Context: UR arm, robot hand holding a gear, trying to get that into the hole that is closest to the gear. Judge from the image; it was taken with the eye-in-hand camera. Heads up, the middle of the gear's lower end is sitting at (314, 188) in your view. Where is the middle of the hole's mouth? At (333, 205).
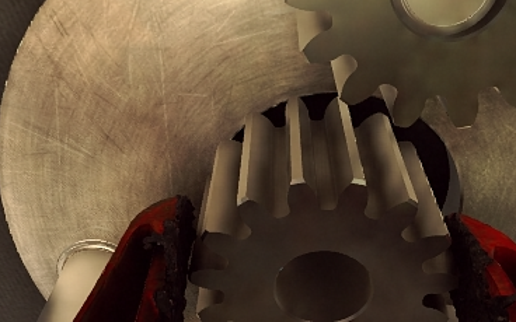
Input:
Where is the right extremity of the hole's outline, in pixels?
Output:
(461, 193)
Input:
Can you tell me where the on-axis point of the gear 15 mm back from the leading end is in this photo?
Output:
(319, 243)
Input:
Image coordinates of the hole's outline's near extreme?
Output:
(320, 93)
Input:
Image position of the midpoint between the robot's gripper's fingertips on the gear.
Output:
(317, 237)
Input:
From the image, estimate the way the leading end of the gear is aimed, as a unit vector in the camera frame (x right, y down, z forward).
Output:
[0.03, -0.39, 0.92]
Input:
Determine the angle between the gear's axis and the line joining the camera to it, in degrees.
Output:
38
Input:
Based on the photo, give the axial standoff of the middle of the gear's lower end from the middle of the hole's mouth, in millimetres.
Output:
1.2
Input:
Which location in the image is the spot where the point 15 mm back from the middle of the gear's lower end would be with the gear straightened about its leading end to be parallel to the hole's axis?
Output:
(319, 241)
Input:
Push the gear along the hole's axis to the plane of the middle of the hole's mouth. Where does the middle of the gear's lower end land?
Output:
(313, 185)
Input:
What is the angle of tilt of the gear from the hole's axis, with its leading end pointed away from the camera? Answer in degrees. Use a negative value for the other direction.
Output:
-2
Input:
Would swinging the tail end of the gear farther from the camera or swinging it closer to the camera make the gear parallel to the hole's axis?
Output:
closer
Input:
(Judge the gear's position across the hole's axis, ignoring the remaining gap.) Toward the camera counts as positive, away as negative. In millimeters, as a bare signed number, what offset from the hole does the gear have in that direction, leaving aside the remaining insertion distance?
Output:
5.4
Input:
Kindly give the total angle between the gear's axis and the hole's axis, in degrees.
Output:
2
